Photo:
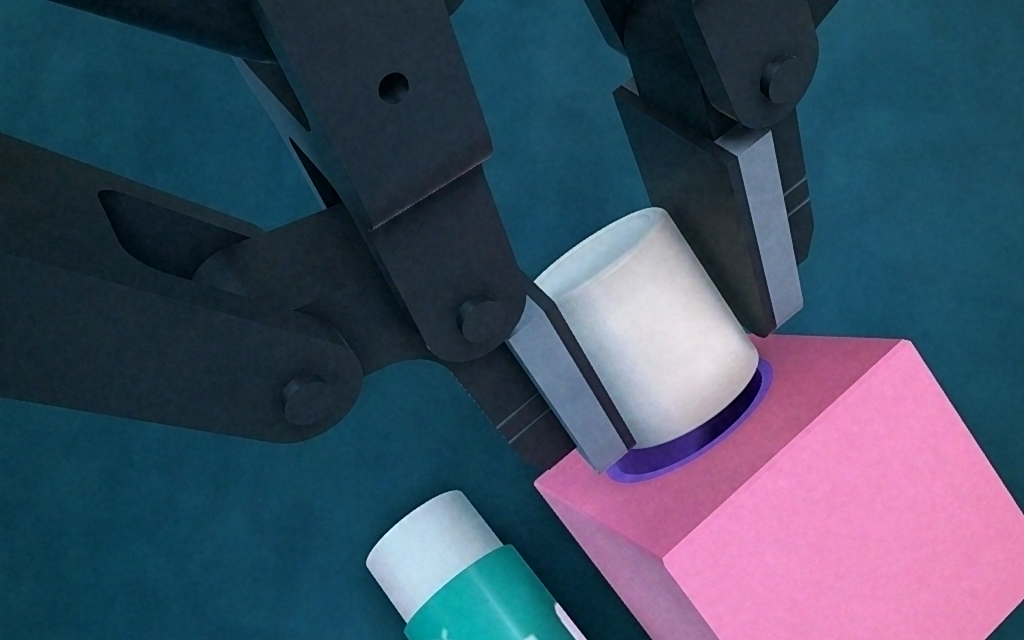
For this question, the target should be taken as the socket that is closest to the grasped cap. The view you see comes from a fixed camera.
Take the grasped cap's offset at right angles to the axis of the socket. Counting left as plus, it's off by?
-1.8 mm
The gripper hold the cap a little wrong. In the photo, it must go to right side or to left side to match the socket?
Left side
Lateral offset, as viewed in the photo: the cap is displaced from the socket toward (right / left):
Right
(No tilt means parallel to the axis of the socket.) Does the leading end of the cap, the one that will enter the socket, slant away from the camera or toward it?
away
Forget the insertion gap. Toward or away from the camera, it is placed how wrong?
Too far away from the camera
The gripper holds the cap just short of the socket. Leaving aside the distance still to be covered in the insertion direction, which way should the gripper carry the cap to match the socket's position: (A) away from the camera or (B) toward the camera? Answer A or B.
B
